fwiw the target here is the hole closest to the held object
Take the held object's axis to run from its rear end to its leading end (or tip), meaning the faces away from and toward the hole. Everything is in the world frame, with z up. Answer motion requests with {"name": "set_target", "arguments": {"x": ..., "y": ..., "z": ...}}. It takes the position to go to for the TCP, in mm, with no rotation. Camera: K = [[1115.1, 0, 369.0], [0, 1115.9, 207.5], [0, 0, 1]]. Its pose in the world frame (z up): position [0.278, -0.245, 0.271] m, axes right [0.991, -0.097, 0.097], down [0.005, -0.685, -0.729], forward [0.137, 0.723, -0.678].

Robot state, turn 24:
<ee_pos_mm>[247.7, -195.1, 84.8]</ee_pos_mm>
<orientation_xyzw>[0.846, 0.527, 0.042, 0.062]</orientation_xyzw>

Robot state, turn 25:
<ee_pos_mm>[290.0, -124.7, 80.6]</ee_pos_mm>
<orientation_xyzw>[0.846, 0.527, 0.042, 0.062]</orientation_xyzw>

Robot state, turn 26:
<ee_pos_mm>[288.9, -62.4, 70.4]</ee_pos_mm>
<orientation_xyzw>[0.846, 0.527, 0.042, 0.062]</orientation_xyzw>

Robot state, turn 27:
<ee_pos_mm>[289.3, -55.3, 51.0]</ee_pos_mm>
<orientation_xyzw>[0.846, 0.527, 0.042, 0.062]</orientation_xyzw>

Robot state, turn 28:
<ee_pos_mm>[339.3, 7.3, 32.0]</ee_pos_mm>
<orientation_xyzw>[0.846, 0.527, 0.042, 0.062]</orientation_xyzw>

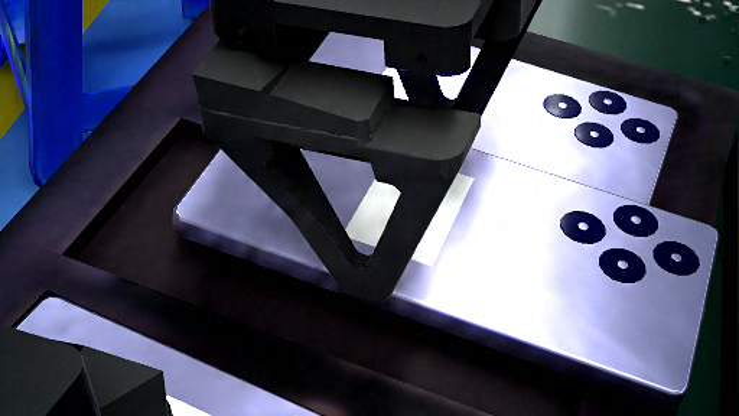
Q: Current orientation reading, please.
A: [0.846, 0.527, 0.042, 0.062]
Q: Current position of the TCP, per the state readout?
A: [339.3, 7.3, 32.0]
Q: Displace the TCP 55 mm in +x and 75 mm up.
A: {"name": "set_target", "arguments": {"x": 394.3, "y": 7.3, "z": 107.0}}
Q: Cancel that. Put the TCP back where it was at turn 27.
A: {"name": "set_target", "arguments": {"x": 289.3, "y": -55.3, "z": 51.0}}
